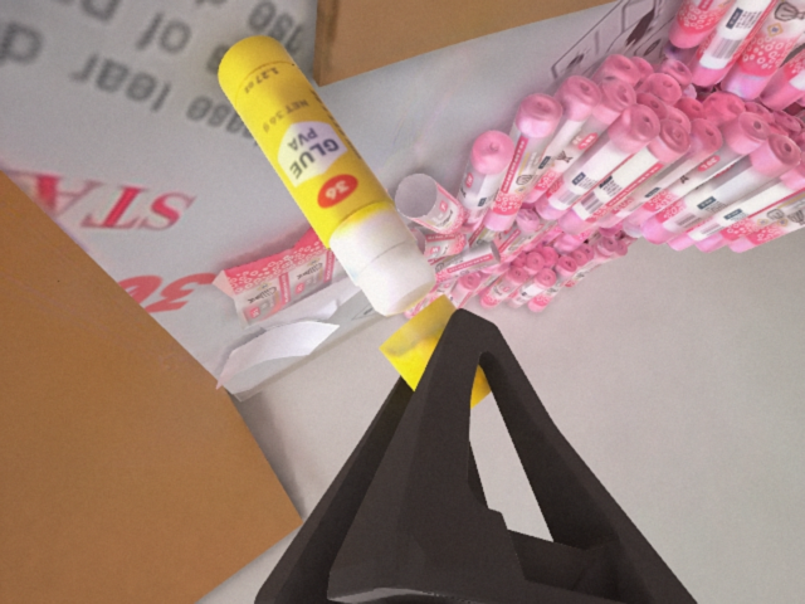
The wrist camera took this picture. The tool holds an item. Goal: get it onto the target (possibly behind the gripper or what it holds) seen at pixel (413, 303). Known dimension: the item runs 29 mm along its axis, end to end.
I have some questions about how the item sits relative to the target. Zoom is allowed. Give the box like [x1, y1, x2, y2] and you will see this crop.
[320, 230, 520, 430]
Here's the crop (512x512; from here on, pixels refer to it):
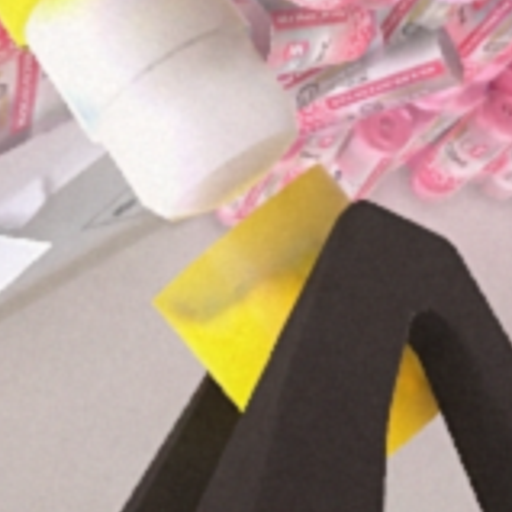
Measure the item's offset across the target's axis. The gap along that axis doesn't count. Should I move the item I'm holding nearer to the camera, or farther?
I should move it nearer.
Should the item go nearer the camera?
Yes
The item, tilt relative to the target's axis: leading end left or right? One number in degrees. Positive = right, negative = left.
-5.5
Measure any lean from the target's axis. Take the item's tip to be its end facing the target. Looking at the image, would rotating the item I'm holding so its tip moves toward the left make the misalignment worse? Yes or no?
Yes
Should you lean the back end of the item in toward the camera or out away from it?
toward
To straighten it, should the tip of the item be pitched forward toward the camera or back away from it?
The tip should be pitched back away from the camera.
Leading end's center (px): (236, 232)
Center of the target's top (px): (241, 186)
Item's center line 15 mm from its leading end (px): (318, 330)
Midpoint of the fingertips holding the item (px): (335, 289)
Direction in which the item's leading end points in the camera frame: [-0.64, -0.76, 0.10]
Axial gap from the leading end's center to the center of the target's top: 3.3 mm
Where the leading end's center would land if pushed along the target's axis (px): (221, 210)
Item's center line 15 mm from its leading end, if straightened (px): (308, 338)
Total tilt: 7.8°
